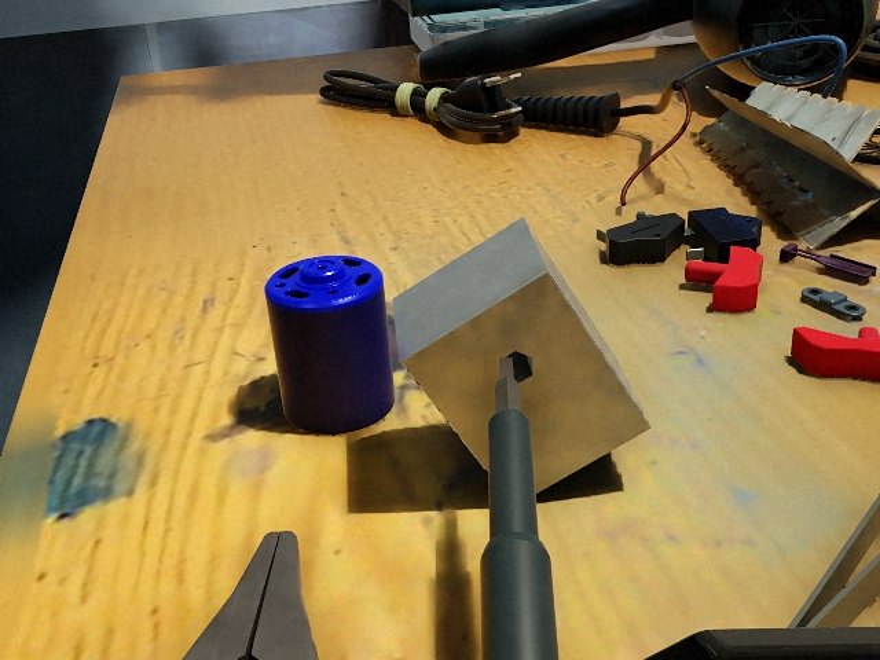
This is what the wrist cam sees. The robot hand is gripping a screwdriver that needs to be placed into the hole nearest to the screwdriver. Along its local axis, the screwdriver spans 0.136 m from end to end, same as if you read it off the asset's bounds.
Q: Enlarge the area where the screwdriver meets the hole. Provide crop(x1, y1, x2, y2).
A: crop(390, 290, 600, 500)
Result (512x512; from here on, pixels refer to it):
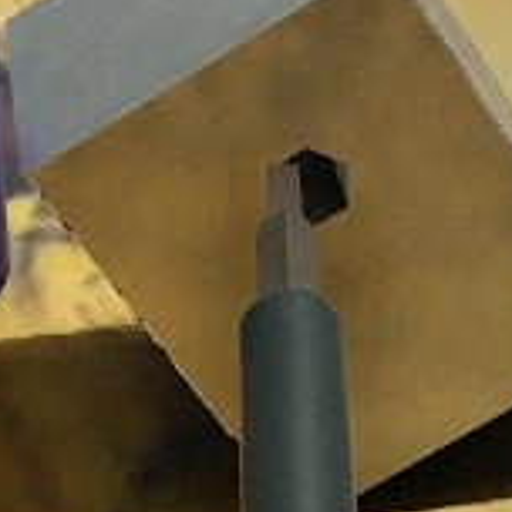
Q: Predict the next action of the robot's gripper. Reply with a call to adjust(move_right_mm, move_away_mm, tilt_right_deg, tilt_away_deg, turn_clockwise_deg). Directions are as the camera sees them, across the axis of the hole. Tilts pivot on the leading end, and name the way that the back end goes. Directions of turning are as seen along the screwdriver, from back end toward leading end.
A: adjust(1.4, 3.8, 9, -7, 0)
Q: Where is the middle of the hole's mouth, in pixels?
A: [308, 188]
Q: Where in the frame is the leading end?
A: [282, 166]
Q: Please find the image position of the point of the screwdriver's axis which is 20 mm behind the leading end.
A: [290, 347]
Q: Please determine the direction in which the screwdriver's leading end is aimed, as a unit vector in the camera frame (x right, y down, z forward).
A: [0.02, -0.60, 0.80]
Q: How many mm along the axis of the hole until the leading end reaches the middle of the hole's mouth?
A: 2.2 mm
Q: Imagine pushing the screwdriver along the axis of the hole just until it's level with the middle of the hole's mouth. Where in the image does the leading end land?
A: [278, 152]
